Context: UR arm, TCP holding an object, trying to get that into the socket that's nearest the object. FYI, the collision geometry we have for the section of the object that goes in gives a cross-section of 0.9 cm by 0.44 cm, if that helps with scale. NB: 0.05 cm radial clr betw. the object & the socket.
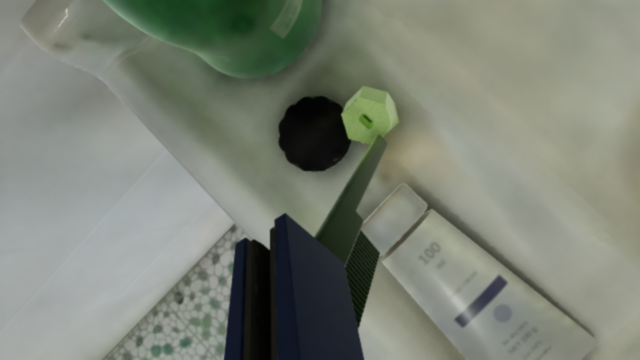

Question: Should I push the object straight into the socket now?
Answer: Not yet. Swing the object's tail end 5 degrees right and 5 degrees farther from the camera, pivoting on its leading end. Twist it 5 degrees counterclockwise, as seen from its tail end. Move the object 11.4 mm left and 9.7 mm closer to the camera. Then slide it straight in.
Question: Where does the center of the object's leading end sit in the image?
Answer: (381, 140)
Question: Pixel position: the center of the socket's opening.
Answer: (366, 121)
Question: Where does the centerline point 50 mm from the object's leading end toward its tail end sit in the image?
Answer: (370, 161)
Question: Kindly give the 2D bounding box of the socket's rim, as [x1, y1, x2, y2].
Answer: [358, 113, 374, 129]
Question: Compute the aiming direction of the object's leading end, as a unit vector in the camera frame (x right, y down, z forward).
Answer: [0.22, -0.28, 0.93]
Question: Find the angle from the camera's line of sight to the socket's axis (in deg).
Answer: 16 degrees
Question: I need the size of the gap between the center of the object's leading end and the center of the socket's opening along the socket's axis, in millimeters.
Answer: 0.6 mm
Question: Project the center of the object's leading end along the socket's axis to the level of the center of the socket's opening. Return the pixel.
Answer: (381, 140)
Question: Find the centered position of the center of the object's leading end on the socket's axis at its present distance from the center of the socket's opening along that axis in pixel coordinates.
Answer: (366, 121)
